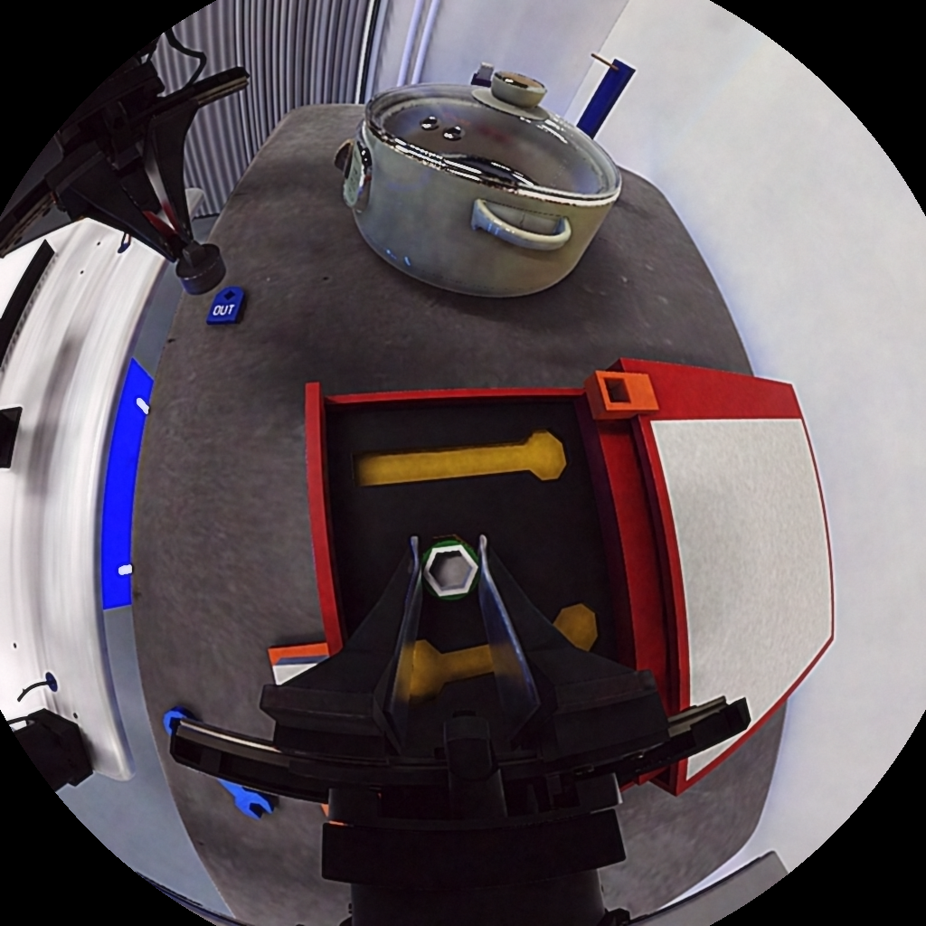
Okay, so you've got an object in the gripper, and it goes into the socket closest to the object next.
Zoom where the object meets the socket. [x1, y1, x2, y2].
[390, 500, 510, 620]
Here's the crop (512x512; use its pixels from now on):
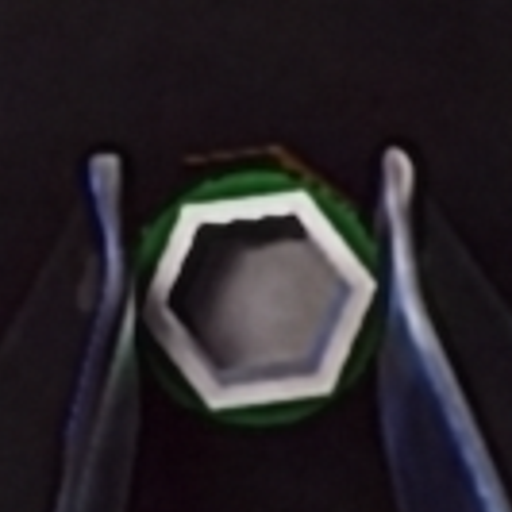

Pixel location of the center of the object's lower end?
(246, 271)

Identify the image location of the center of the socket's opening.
(250, 269)

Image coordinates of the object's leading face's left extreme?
(135, 268)

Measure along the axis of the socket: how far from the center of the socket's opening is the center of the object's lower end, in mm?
Unclear when looking along the axis: probably 0 to 9 mm. A look from the side would settle it.

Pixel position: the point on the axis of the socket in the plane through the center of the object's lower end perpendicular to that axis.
(262, 269)

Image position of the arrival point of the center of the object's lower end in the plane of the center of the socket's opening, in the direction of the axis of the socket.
(235, 270)

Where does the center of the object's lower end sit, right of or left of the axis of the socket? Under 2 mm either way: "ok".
ok

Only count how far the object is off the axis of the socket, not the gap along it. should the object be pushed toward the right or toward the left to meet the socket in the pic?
toward the right

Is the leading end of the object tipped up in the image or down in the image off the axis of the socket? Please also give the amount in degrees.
5° up

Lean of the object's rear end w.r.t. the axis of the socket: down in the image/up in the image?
Down

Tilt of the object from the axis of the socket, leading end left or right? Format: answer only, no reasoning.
Right

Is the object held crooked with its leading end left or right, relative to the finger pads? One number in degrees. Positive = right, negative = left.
0

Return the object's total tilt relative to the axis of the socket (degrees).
11
